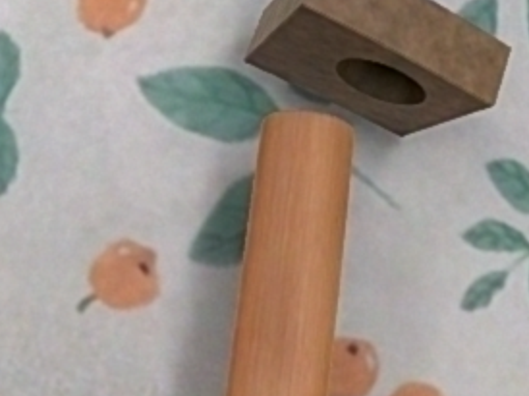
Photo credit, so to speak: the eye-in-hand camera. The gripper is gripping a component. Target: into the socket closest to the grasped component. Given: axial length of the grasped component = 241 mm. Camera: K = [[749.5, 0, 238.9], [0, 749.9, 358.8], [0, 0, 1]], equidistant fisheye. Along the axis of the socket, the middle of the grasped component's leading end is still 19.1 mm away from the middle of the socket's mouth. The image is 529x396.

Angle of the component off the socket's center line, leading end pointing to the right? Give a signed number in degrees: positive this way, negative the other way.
-13
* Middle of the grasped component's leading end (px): (308, 125)
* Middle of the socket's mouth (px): (380, 82)
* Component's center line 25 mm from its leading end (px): (299, 209)
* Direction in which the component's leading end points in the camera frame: [0.12, -0.99, 0.02]
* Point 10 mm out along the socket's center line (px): (370, 112)
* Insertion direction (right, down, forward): [0.34, -0.94, -0.01]
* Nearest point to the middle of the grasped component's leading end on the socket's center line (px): (360, 140)
